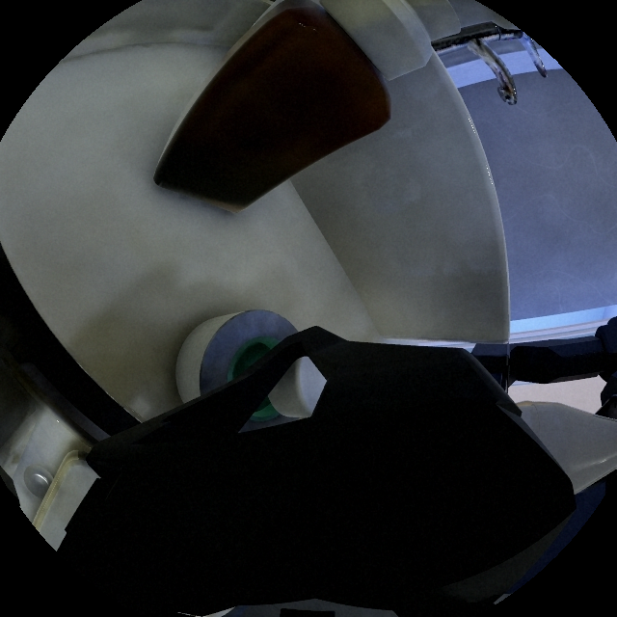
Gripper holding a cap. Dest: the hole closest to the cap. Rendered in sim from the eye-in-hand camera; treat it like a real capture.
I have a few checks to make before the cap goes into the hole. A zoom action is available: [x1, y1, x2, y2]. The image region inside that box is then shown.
[180, 310, 350, 480]
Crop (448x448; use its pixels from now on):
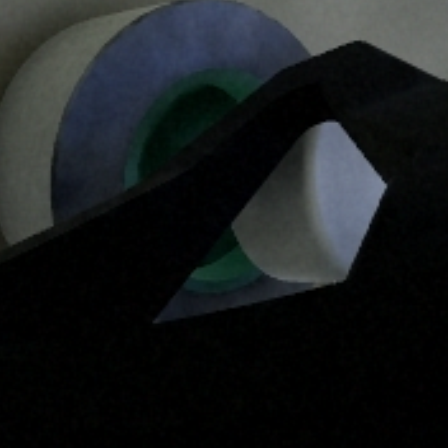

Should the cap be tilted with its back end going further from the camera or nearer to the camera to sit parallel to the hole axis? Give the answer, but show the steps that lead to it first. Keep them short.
If it were straight, the cap would be seen about 44° from end-on
It's seen about 51° from end-on
Its back end leans 51 - 44 = 7° further from the camera, so its leading end points nearer to the camera
=> Nearer

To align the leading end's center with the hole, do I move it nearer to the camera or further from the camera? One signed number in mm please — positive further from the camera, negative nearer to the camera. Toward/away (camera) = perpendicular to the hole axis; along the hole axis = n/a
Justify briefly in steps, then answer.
Leading end at [291, 185], hole at [225, 181]
Gap along the axis ≈ 8.3 mm
Pushed straight in, it lands at [257, 180]
Its miss has a component of 31.5 px further from the camera
Scale that way ≈ 4.71 px/mm
Offset = 31.5 / 4.71 = 6.7 mm
=> -6.7

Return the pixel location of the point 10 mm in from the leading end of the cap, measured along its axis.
[343, 181]

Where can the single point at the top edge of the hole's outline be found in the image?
[239, 82]

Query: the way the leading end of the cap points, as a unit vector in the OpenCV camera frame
[-0.82, 0.23, 0.52]

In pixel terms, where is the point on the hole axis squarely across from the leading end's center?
[258, 187]

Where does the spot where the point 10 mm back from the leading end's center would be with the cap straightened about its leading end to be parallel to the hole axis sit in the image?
[338, 191]
